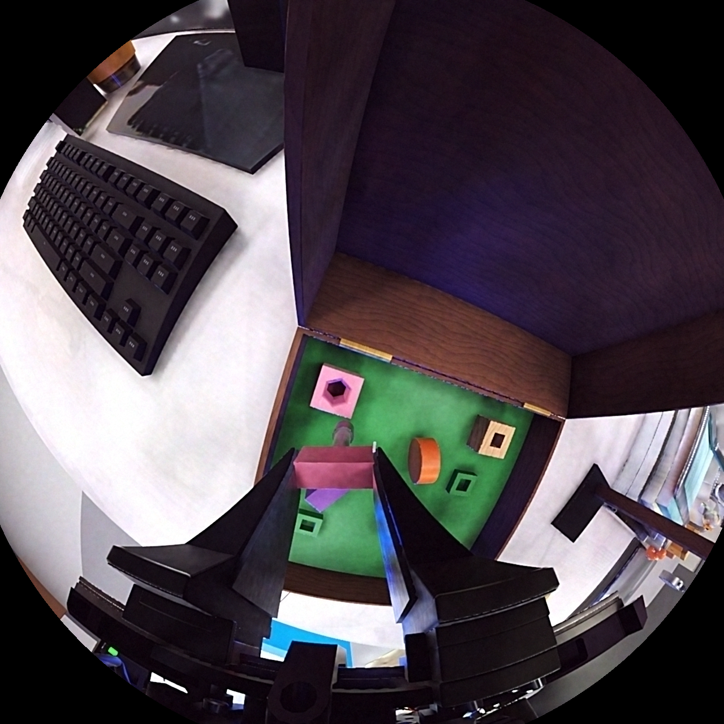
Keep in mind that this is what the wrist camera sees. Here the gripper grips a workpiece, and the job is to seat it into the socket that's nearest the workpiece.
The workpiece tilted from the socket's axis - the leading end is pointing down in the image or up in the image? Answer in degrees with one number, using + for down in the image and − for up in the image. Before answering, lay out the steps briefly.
Leading end at [344, 429]
50 mm back along its center line: [336, 463]
If it were straight, that would be at [349, 465]
The difference has a component of 2.0 px up in the image
At about 2.15 px/mm, that's 2.0 / 2.15 = 0.9 mm
Its tail end leans asin(0.9 / 50) = 1° that way, so its leading end points down in the image
So: 1
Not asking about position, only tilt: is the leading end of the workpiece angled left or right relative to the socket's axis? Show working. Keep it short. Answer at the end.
Leading end at [344, 429]
50 mm back along its center line: [336, 463]
If it were straight, that would be at [349, 465]
The difference has a component of 13.1 px left
At about 2.43 px/mm, that's 13.1 / 2.43 = 5.4 mm
Its tail end leans asin(5.4 / 50) = 6° that way, so its leading end points right
So: Right
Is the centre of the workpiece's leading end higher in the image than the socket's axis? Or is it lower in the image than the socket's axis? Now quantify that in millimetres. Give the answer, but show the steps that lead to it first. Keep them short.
Leading end at [344, 429], socket at [336, 392]
Gap along the axis ≈ 7.4 mm
Pushed straight in, it lands at [344, 425]
Its miss has a component of 33.2 px down in the image
Scale that way ≈ 1.6 px/mm
Offset = 33.2 / 1.6 = 20.8 mm
So: 20.8 mm lower
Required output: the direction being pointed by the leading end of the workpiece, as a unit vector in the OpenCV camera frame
[0.00, -0.05, 1.00]
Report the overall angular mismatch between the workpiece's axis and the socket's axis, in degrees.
6
